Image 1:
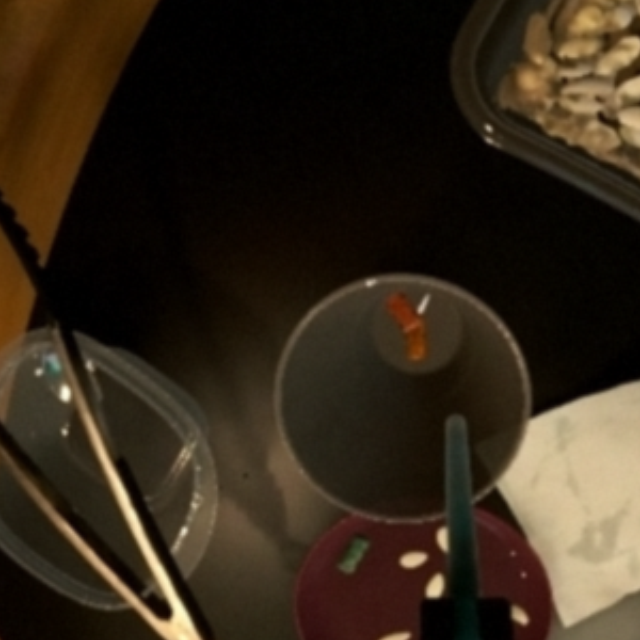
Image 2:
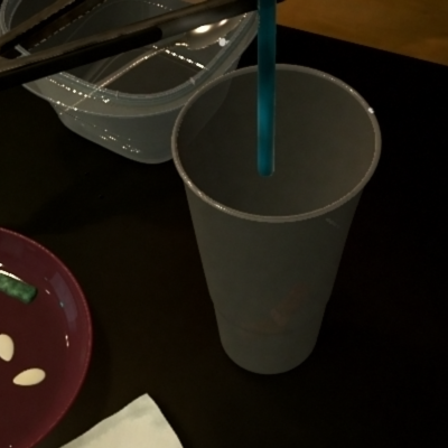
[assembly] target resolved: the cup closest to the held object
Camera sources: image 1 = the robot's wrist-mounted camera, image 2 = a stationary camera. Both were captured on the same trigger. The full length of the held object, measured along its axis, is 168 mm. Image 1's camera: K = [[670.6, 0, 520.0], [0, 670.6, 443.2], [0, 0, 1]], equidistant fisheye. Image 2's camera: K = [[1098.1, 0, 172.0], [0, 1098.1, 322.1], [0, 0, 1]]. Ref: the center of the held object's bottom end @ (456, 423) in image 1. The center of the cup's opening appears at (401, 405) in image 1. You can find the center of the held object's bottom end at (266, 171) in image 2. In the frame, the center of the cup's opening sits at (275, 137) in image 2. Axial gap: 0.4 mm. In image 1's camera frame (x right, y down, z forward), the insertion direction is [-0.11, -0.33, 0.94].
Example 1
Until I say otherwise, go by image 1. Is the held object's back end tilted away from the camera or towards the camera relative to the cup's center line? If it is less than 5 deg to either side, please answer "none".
none

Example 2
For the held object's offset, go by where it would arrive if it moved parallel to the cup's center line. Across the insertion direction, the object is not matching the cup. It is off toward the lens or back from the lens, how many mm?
Back from the lens, 6 mm.

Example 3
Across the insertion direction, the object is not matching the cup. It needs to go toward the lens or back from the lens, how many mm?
Toward the lens, 6 mm.

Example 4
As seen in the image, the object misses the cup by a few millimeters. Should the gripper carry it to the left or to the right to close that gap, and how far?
To the left, 21 mm

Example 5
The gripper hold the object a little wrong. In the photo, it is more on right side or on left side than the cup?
Right side
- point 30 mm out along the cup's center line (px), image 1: (396, 430)
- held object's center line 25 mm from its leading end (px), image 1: (457, 445)
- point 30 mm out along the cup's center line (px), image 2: (277, 92)
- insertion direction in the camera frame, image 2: [0.06, 0.54, 0.84]
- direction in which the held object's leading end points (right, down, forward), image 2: [0.07, 0.55, 0.83]
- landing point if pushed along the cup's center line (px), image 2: (266, 172)
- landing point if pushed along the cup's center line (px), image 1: (456, 422)

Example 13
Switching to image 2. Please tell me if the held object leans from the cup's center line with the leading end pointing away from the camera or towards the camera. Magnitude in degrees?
0.5 deg towards
